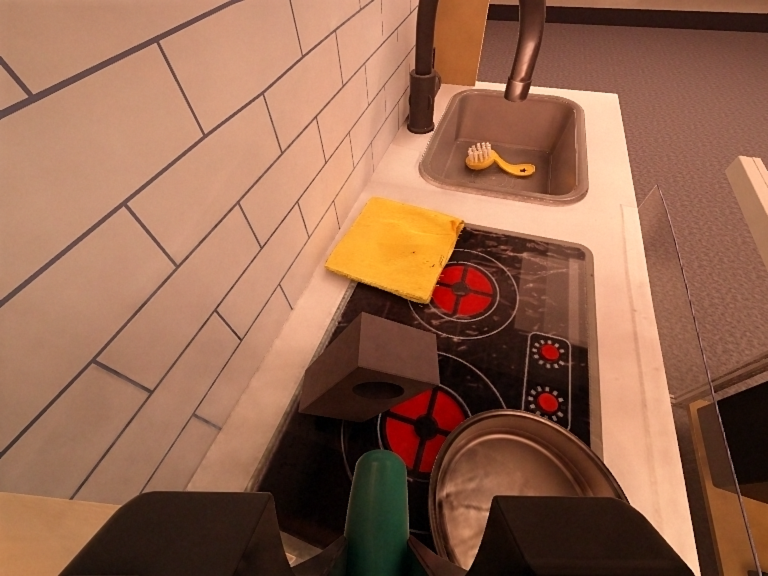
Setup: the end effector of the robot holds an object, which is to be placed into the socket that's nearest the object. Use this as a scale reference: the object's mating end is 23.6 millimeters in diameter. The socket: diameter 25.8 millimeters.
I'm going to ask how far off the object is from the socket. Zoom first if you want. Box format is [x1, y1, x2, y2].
[290, 276, 590, 576]
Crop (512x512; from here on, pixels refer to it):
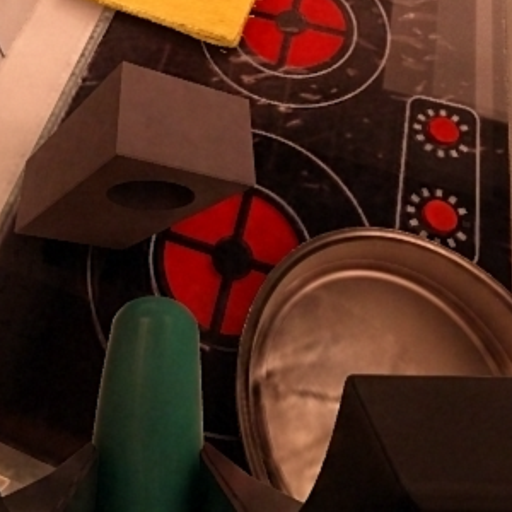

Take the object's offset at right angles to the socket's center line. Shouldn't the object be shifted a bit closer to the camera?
Yes

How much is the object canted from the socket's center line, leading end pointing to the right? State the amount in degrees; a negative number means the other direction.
1

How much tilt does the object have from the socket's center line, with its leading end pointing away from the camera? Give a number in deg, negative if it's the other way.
5

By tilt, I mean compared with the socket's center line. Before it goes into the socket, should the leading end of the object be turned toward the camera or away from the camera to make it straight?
toward

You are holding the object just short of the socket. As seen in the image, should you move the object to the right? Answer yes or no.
No

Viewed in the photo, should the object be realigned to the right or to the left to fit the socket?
Left
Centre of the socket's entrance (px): [150, 196]
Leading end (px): [155, 298]
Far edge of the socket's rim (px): [150, 210]
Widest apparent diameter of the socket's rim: 89 px
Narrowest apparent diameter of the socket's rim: 30 px
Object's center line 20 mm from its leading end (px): [153, 387]
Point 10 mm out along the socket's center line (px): [149, 232]
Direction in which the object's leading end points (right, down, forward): [0.03, -0.75, 0.66]
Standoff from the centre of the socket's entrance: 25.8 mm
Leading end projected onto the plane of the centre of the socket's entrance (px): [158, 202]
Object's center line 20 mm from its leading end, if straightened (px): [153, 388]
